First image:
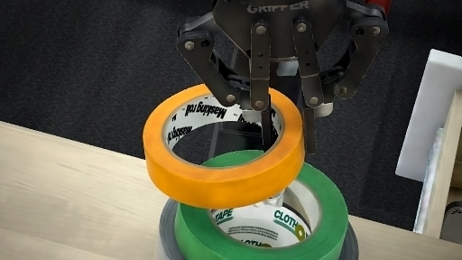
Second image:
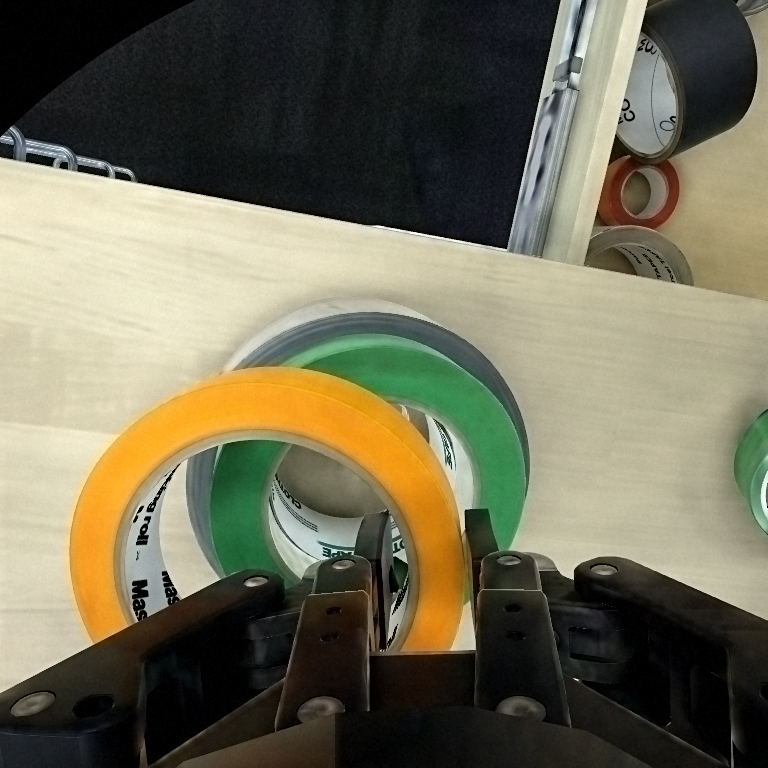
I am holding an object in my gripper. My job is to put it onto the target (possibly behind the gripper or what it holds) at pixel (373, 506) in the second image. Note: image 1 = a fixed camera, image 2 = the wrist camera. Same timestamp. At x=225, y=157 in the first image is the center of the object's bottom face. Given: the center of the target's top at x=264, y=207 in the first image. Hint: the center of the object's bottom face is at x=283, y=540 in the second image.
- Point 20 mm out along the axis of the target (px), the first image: x=269, y=186
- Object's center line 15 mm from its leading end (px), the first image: x=223, y=139
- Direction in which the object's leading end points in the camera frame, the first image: [0.08, 0.78, 0.62]
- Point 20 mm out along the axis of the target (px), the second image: x=382, y=532
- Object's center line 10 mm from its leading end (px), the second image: x=276, y=556
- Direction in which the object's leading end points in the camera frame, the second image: [0.06, -0.21, 0.98]
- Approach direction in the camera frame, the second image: [-0.16, -0.24, 0.96]
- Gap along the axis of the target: 33.8 mm
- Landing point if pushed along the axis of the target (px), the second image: x=282, y=494
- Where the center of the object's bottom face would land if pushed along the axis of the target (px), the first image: x=218, y=193
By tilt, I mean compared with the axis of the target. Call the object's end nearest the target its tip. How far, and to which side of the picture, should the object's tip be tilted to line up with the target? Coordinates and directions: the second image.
12° to the left
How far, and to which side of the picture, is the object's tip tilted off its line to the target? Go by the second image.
12° to the right
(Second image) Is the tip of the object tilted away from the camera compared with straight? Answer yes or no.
yes
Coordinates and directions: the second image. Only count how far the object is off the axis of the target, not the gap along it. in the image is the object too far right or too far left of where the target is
too far left
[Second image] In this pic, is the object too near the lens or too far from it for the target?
Too near
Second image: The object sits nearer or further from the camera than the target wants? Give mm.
Nearer, 12.1 mm.
